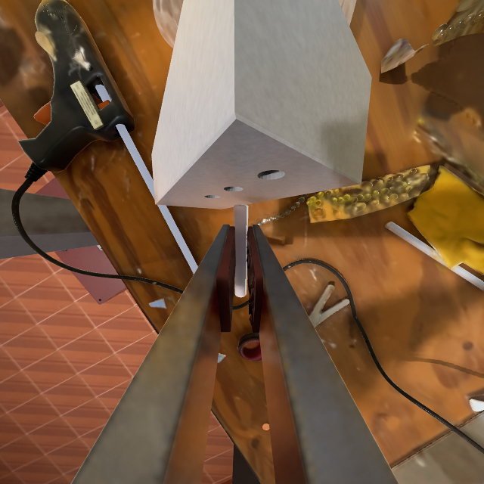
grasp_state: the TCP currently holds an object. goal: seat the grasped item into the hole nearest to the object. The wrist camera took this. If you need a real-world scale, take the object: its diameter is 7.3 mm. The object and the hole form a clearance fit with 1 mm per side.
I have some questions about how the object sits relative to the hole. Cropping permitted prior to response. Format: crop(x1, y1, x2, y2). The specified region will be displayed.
crop(180, 180, 280, 280)
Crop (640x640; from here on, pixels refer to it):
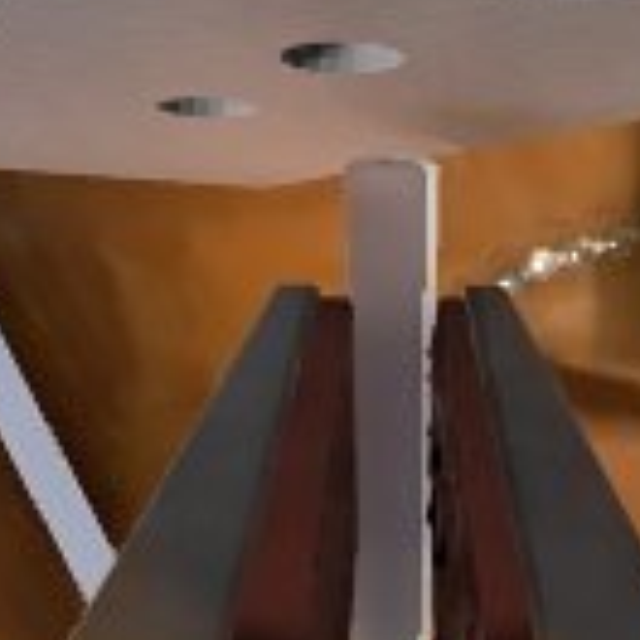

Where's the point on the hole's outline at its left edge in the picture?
(278, 58)

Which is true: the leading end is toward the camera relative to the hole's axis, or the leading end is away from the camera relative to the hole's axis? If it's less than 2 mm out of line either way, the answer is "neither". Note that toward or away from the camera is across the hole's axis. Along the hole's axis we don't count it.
Away

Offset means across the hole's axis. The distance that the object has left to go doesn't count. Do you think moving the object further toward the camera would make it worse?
No

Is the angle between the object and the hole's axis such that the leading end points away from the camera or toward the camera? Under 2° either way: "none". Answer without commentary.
Toward

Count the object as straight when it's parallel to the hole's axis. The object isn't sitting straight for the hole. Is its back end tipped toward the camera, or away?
Away

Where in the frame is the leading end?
(391, 160)

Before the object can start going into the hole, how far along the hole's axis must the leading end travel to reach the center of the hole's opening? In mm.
6.8 mm

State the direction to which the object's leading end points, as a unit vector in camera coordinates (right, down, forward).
[0.00, -0.95, -0.32]

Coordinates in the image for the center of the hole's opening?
(342, 58)

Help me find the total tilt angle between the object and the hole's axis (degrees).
12
